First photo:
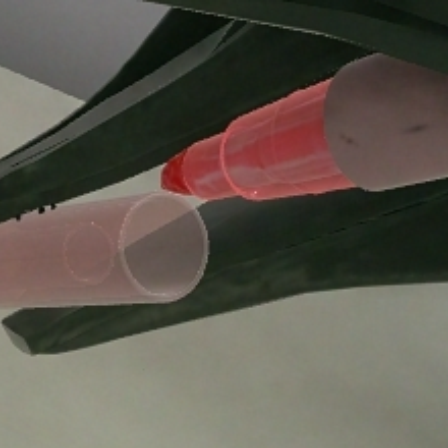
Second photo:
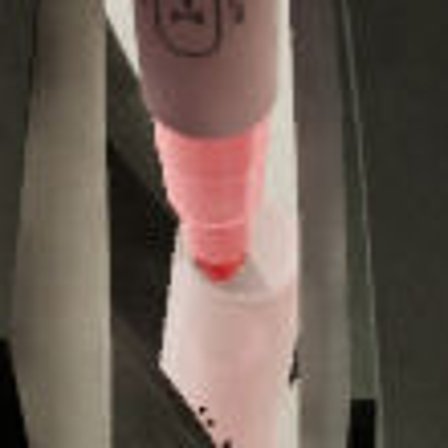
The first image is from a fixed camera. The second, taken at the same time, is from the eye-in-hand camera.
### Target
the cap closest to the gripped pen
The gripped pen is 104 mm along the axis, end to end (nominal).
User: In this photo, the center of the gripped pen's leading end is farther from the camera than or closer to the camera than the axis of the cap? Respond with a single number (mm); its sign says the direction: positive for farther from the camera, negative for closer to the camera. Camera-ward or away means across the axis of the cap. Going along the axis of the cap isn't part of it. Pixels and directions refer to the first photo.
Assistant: -2.7
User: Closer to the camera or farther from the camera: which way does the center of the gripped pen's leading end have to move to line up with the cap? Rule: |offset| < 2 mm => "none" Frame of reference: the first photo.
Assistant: farther
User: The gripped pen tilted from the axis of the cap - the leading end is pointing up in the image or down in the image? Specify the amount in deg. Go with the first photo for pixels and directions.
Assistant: 4 degrees down
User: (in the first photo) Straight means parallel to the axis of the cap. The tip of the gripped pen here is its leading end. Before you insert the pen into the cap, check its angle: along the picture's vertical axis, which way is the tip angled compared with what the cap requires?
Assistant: Down
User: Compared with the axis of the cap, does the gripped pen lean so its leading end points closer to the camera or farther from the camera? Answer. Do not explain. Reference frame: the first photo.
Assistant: closer
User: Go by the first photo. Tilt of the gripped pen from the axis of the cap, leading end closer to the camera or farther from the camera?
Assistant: closer
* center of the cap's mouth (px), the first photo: [164, 246]
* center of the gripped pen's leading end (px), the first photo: [163, 179]
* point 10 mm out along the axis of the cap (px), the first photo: [222, 241]
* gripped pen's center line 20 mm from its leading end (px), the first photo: [308, 139]
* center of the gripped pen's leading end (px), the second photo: [218, 279]
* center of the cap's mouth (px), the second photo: [243, 246]
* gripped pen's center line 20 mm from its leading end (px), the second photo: [211, 139]
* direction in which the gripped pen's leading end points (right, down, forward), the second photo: [0.00, 0.58, 0.82]
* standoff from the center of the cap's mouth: 4.9 mm
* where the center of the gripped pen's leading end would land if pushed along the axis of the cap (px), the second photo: [214, 309]
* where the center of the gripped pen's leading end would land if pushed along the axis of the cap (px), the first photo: [137, 184]
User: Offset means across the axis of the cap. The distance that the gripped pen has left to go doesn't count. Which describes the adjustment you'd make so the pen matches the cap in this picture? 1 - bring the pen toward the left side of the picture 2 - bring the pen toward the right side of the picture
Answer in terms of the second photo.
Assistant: 2
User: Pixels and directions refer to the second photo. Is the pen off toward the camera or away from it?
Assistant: toward
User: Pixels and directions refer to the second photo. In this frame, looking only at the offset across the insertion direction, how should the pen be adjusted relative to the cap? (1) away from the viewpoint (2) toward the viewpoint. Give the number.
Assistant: 1
